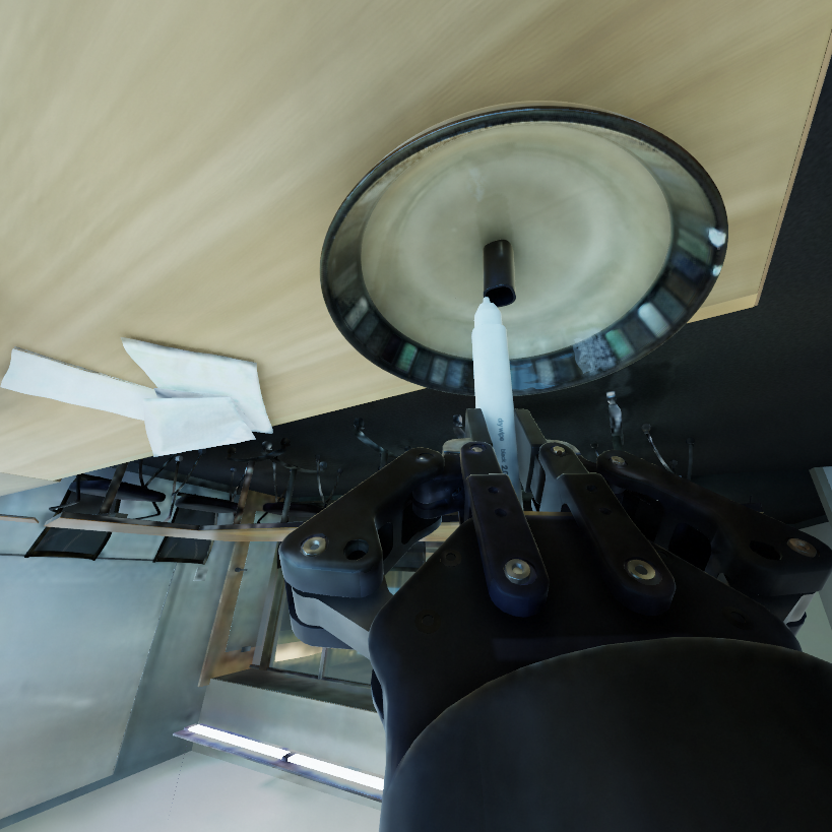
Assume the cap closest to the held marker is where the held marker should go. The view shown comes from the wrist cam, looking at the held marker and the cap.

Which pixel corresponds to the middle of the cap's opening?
[499, 296]
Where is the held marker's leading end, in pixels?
[486, 298]
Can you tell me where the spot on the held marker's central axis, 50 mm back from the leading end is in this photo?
[492, 374]
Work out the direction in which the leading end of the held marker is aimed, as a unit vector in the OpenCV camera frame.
[-0.01, -0.90, 0.43]
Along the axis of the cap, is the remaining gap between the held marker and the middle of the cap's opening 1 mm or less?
no
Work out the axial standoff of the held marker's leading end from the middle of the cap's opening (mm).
3 mm
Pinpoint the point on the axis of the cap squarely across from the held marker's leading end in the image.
[499, 300]
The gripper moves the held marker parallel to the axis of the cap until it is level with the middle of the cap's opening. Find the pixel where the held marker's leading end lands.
[486, 293]
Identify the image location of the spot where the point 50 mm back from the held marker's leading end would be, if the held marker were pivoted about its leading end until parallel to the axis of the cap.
[488, 375]
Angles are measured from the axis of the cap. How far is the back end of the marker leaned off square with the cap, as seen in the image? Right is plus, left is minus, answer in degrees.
2°
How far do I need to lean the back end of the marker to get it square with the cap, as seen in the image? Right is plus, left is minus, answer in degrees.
-2°
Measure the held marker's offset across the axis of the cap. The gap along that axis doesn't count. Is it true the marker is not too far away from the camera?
Yes
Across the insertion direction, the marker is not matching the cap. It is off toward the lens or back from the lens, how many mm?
Toward the lens, 3 mm.
